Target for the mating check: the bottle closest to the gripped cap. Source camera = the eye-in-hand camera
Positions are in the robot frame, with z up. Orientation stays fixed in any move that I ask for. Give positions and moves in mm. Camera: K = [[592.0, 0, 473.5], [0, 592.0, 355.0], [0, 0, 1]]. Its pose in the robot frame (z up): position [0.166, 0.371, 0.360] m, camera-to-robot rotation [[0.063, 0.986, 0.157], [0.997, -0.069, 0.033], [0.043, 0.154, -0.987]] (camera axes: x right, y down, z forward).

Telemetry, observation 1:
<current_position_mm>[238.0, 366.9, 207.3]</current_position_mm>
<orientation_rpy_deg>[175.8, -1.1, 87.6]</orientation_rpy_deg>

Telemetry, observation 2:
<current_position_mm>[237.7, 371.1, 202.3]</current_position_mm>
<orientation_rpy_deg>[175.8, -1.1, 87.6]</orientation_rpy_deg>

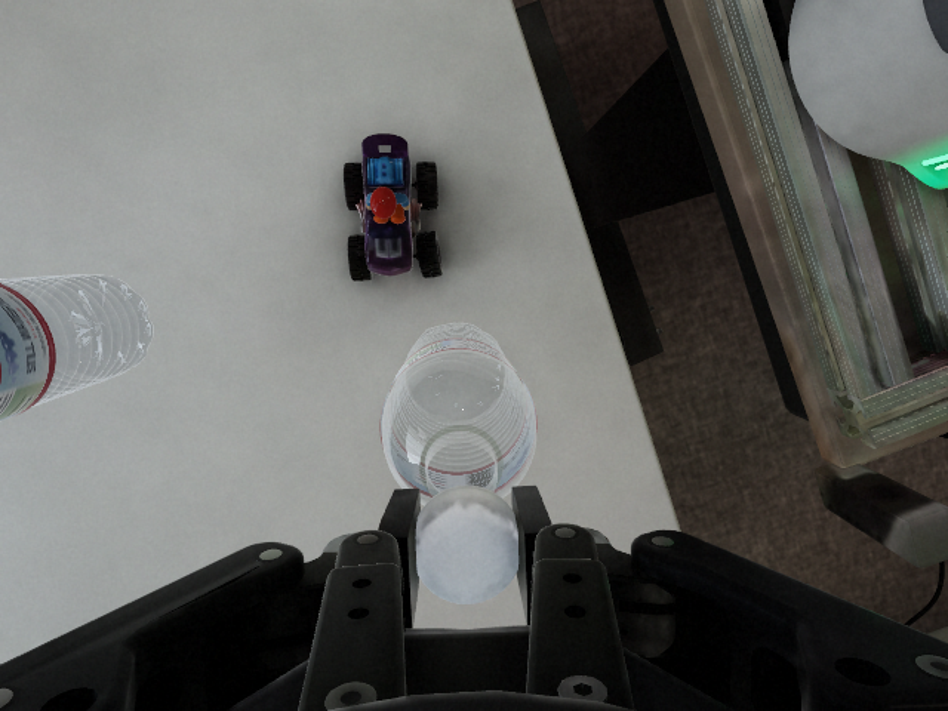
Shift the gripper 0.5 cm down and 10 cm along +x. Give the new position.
[337.7, 371.1, 197.3]
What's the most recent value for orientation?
[175.8, -1.1, 87.6]
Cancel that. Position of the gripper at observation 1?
[238.0, 366.9, 207.3]
